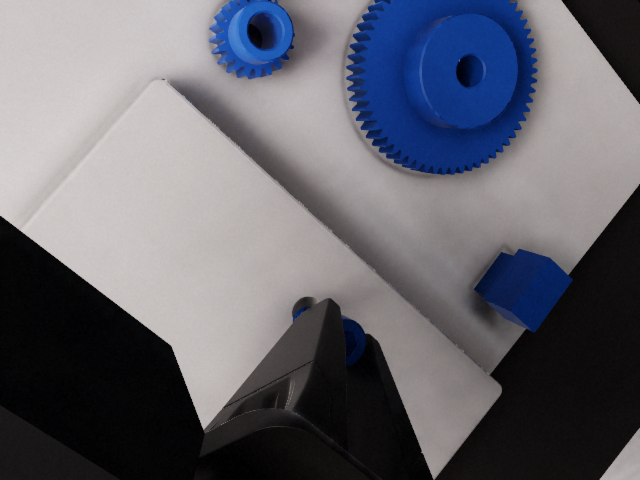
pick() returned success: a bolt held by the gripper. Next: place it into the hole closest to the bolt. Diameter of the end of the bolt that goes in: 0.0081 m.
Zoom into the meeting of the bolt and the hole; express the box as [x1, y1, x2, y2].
[270, 260, 370, 360]
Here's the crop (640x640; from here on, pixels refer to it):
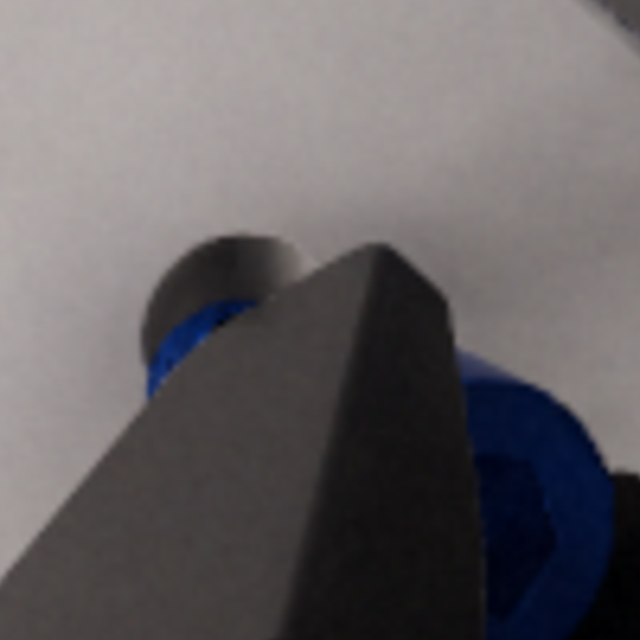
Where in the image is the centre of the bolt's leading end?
(227, 383)
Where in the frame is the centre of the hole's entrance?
(239, 331)
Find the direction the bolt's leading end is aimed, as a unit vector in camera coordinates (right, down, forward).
[-0.37, -0.11, 0.92]
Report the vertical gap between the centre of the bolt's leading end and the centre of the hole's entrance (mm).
2.1 mm
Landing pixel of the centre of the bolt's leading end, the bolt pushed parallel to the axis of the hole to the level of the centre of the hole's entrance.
(213, 370)
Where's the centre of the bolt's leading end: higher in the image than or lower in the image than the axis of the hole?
lower
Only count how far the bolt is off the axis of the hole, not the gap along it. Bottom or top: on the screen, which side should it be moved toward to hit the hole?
top
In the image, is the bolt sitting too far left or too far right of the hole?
Left
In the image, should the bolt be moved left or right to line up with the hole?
Right
